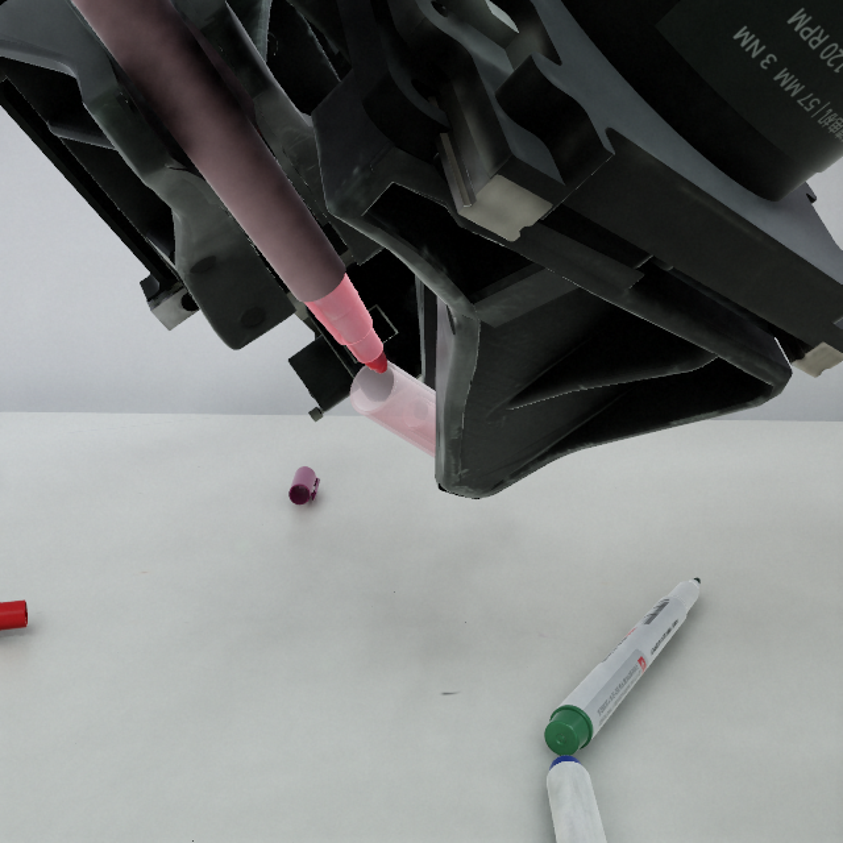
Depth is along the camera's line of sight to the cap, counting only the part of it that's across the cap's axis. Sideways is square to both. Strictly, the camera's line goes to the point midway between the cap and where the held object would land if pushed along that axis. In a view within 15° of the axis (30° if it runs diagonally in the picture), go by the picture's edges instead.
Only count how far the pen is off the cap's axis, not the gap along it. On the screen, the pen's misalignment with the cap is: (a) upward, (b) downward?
(a) upward
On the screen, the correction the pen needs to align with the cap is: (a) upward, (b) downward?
(b) downward
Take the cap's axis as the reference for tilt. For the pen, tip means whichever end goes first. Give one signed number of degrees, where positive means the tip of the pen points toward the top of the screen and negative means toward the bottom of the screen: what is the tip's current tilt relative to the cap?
-17
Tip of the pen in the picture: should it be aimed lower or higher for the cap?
higher
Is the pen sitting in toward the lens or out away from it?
in
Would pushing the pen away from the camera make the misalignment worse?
No
